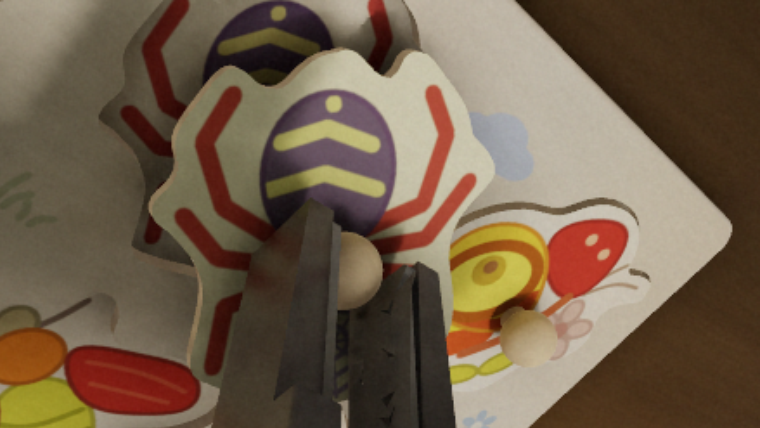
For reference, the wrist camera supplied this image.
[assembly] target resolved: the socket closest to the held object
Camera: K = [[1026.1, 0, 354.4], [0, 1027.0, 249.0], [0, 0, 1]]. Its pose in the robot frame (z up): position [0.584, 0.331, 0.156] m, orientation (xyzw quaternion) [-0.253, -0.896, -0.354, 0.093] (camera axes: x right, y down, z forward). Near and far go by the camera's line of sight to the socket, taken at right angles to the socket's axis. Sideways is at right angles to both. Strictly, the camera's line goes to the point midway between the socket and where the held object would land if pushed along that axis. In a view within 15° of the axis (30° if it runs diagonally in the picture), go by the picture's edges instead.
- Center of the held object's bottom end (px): [327, 227]
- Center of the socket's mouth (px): [275, 137]
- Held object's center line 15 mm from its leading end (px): [356, 253]
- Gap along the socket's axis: 0.0174 m
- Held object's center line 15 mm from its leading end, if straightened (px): [357, 281]
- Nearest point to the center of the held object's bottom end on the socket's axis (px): [306, 191]
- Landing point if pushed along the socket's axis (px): [296, 173]
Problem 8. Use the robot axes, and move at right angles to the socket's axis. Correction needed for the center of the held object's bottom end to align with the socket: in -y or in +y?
-y
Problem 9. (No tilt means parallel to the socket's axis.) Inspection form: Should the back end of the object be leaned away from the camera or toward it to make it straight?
The back end should be leaned 18.4° away from the camera.
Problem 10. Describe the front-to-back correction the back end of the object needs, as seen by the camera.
Leaning away from the camera
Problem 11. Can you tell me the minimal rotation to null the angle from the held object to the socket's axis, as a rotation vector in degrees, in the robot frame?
[-18, 9, 0]
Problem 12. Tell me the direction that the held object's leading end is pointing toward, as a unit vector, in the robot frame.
[0.15, 0.31, -0.94]
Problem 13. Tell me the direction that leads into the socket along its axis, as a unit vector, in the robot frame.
[0.00, 0.00, -1.00]
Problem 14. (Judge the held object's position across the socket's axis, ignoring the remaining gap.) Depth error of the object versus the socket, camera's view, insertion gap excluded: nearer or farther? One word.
farther
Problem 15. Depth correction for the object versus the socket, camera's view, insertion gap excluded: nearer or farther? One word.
nearer
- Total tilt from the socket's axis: 19.9°
